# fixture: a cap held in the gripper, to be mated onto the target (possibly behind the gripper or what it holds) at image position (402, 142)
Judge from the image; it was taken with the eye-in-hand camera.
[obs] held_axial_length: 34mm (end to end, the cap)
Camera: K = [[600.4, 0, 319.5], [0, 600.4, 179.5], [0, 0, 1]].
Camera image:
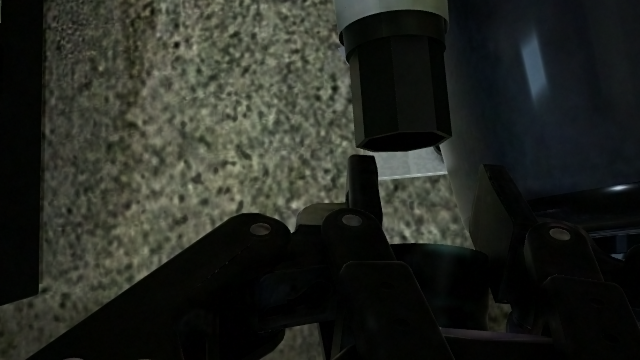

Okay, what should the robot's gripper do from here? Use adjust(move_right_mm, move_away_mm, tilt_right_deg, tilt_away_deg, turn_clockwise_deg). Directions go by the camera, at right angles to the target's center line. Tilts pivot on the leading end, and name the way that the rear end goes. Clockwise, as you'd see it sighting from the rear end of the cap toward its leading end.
adjust(-3.4, 1.8, 7, 9, 0)
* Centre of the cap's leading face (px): (426, 255)
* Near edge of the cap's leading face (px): (427, 243)
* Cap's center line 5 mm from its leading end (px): (426, 275)
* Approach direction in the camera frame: [-0.06, -0.98, 0.17]
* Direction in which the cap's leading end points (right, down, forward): [0.08, -0.95, 0.30]
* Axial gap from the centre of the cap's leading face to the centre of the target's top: 30.9 mm
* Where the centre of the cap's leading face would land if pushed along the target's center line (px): (415, 139)
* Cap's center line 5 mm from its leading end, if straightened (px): (428, 275)
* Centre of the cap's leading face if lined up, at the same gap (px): (413, 257)
